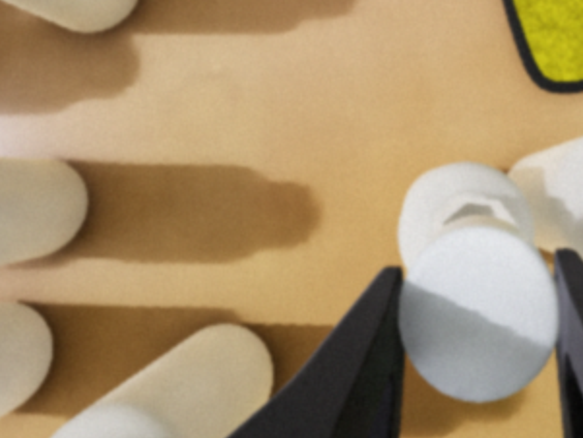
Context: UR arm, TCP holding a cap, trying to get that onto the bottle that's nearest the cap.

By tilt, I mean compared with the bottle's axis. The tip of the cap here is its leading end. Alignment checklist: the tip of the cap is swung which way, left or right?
right
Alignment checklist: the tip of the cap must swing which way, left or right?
left
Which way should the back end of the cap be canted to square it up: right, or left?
It should be canted right.
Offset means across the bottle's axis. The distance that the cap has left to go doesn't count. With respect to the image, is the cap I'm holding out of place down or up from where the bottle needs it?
down
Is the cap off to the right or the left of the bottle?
It's off to the left.
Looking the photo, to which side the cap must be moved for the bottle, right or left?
Right
